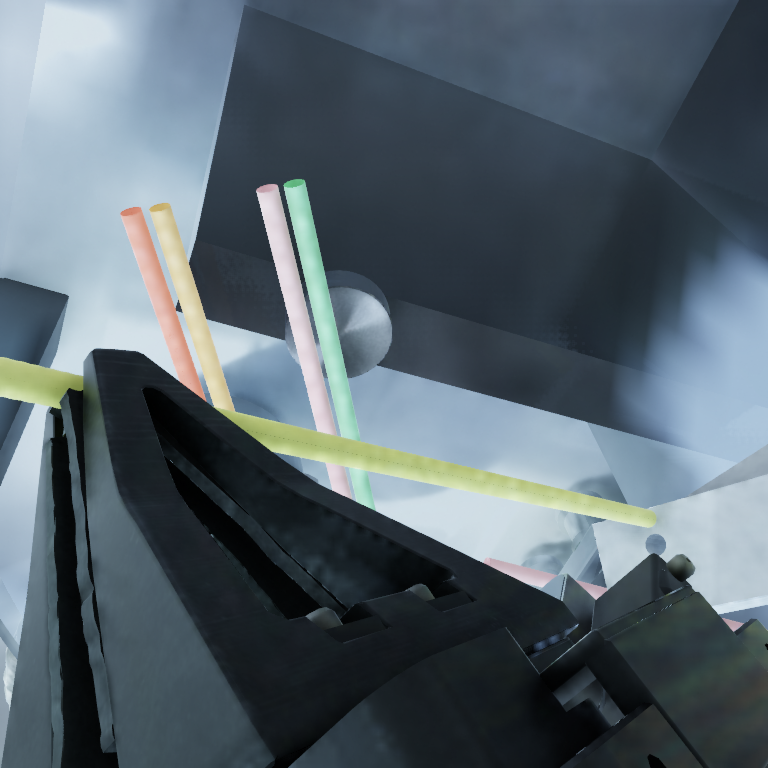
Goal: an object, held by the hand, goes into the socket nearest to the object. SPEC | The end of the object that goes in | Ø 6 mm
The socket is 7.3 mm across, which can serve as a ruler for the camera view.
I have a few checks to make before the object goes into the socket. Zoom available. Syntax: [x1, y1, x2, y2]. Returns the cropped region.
[570, 470, 690, 590]
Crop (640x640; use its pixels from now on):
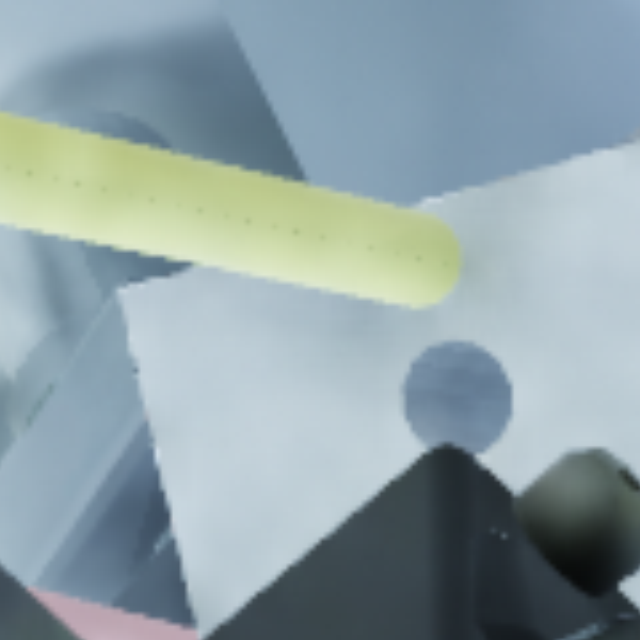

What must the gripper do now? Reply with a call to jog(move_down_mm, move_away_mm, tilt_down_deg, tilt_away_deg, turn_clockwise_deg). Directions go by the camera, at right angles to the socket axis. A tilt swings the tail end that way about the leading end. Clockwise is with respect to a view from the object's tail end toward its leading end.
jog(8.1, -1.6, 1, 0, 0)
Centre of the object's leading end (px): (416, 259)
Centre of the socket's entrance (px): (457, 399)
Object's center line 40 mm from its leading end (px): (94, 189)
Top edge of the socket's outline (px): (463, 340)
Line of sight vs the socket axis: 25°
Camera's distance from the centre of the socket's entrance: 30.1 cm
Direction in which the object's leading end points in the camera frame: [0.67, 0.21, 0.71]
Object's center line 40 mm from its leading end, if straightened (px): (97, 201)
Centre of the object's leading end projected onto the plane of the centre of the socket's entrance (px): (447, 264)
